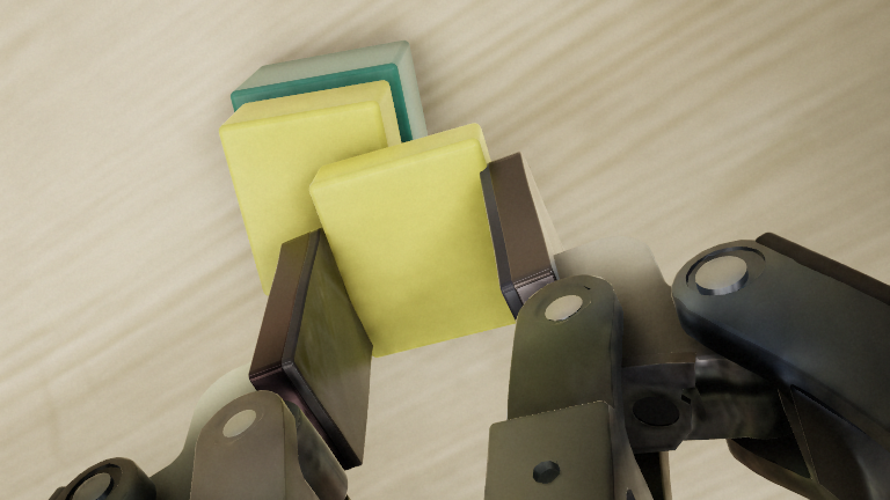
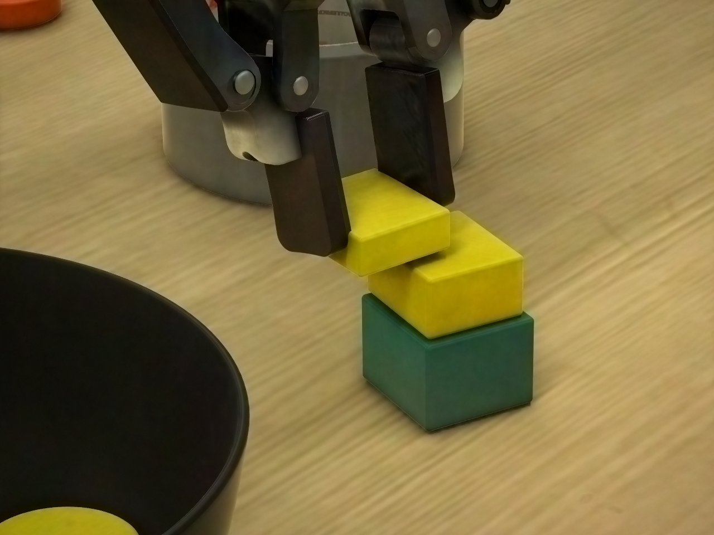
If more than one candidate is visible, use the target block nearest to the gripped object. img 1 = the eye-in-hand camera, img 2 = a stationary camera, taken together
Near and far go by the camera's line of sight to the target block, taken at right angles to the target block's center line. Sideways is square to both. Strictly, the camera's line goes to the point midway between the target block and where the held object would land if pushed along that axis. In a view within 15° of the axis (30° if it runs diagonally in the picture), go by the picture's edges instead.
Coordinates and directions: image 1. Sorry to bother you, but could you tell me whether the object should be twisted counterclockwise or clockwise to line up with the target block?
Clockwise
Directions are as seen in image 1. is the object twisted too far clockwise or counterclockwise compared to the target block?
counterclockwise
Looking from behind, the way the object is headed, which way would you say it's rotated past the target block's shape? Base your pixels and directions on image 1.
Counterclockwise.
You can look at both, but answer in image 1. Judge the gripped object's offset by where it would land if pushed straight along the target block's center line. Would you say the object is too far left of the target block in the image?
No
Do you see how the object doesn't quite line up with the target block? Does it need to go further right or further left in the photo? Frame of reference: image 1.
It needs to go further left.
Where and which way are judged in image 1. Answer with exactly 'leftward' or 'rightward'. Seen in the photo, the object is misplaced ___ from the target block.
rightward
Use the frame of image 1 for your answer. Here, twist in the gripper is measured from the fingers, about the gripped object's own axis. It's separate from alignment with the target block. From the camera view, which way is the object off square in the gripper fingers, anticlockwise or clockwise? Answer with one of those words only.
clockwise
